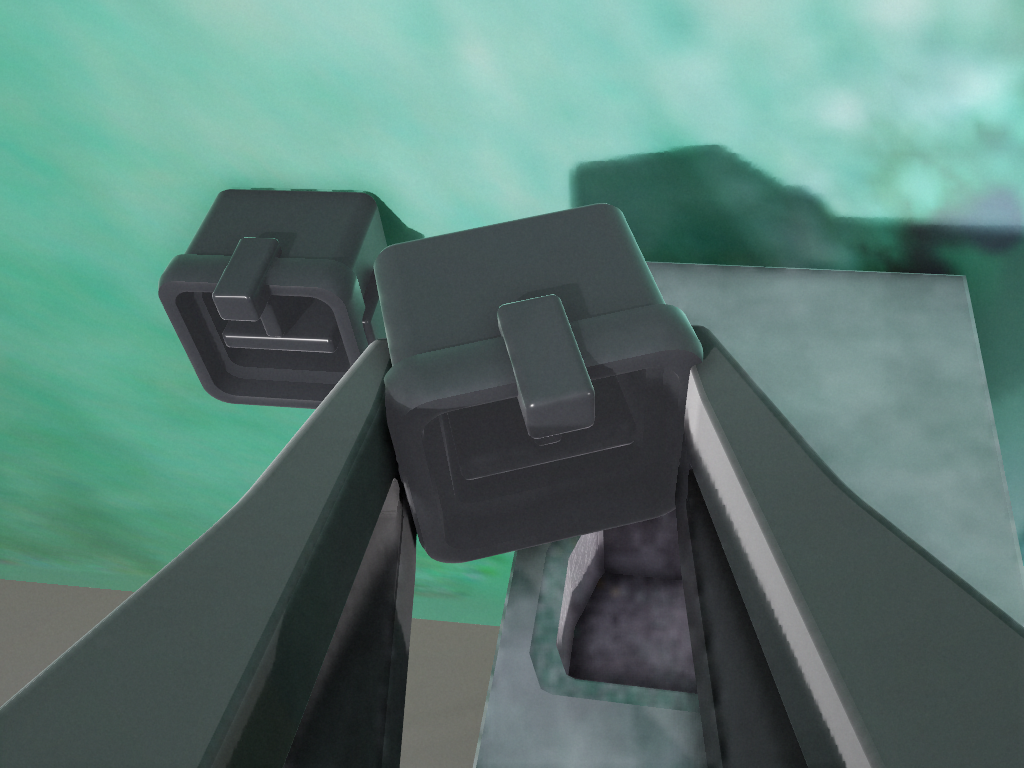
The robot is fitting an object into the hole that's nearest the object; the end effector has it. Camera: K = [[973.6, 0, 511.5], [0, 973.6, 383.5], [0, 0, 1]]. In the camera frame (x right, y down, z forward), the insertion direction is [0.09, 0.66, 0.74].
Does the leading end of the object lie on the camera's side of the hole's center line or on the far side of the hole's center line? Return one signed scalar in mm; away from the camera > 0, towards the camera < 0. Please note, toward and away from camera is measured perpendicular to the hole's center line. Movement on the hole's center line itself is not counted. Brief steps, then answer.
Leading end at (537, 463), hole at (703, 595)
Gap along the axis ≈ 12.3 mm
Pushed straight in, it lands at (544, 521)
Its miss has a component of 72.5 px away from the camera
Scale that way ≈ 7.01 px/mm
Offset = 72.5 / 7.01 = 10.3 mm
Answer: 10.3

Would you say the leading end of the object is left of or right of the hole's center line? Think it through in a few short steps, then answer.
Leading end at (537, 463), hole at (703, 595)
Gap along the axis ≈ 12.3 mm
Pushed straight in, it lands at (544, 521)
Its miss has a component of 158.4 px left
Scale that way ≈ 8.15 px/mm
Offset = 158.4 / 8.15 = 19.4 mm
Answer: left

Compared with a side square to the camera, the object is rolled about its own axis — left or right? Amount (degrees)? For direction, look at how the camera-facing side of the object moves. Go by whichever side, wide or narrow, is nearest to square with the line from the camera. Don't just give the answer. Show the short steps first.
Across its leading end, its midline runs from (420, 489) to (651, 438)
Square to the camera, that would run from (419, 474) to (656, 453)
So it's rolled about 9° right
Answer: right, 9 degrees

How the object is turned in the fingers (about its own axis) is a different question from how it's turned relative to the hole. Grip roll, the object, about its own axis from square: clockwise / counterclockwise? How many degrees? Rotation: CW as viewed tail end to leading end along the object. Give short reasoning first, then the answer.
Across its leading end, its midline runs from (420, 489) to (651, 438)
Square in the fingers, that would run from (419, 468) to (656, 459)
So it's rolled about 13° counterclockwise
Answer: counterclockwise, 13 degrees

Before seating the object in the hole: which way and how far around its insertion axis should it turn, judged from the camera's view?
clockwise 22°

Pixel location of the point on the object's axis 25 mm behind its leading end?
(524, 314)
